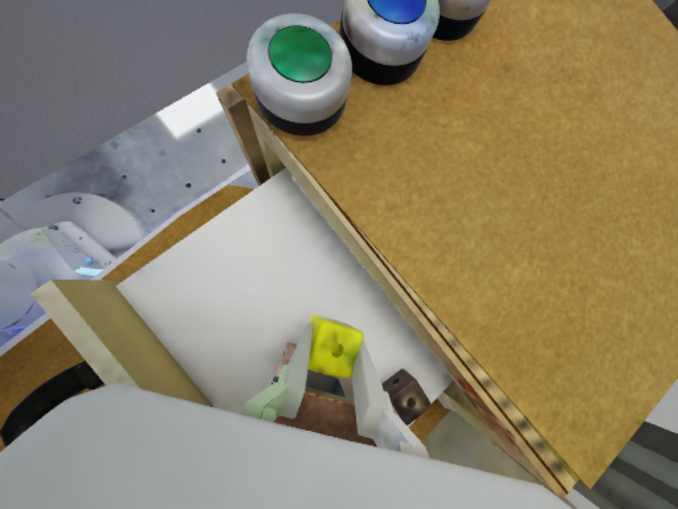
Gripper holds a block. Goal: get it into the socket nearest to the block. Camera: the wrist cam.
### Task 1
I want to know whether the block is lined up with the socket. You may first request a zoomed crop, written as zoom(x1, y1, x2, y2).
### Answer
zoom(250, 290, 390, 430)
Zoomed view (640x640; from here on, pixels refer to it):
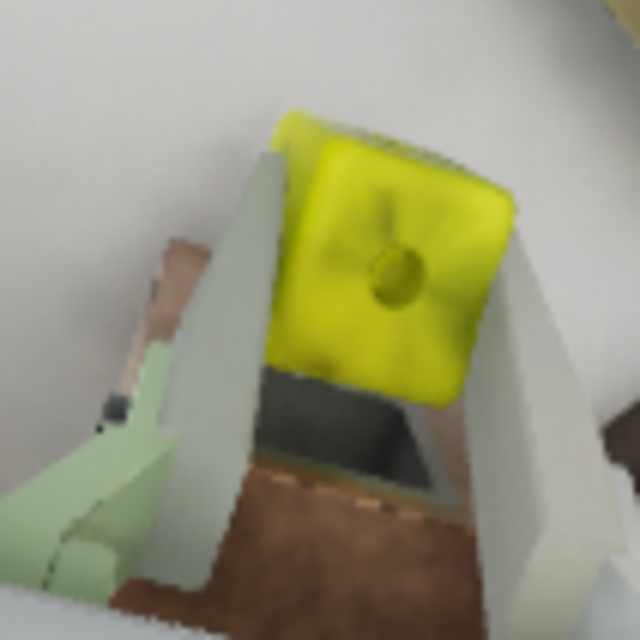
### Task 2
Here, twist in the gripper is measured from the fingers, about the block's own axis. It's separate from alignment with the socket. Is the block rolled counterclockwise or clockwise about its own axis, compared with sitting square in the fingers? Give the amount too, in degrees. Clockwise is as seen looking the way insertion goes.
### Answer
counterclockwise, 12 deg
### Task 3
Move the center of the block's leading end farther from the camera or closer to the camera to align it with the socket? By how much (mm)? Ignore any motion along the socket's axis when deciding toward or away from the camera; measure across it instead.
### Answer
Unclear from this view: somewhere between 8 mm closer and 5 mm farther. A closer look or another angle would help.
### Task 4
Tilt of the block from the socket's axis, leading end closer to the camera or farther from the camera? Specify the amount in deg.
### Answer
closer, 1 deg
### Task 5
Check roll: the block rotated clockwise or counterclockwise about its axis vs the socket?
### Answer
counterclockwise
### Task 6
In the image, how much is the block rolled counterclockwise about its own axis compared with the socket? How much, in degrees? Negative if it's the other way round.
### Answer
12
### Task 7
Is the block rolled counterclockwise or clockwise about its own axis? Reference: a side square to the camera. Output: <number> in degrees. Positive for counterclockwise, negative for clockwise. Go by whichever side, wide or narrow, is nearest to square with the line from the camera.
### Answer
22
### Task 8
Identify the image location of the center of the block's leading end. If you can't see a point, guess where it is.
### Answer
[330, 354]
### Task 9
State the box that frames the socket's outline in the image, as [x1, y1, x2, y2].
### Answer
[203, 347, 437, 495]
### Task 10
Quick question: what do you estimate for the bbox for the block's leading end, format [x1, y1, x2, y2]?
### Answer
[216, 297, 457, 418]
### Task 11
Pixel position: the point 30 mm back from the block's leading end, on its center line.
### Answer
[388, 174]
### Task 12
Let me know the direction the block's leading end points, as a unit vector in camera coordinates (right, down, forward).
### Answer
[-0.32, 0.93, -0.18]
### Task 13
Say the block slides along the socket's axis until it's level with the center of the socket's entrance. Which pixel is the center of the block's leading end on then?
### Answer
[311, 414]
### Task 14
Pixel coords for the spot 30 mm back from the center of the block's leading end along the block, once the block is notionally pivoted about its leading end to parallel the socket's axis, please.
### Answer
[386, 174]
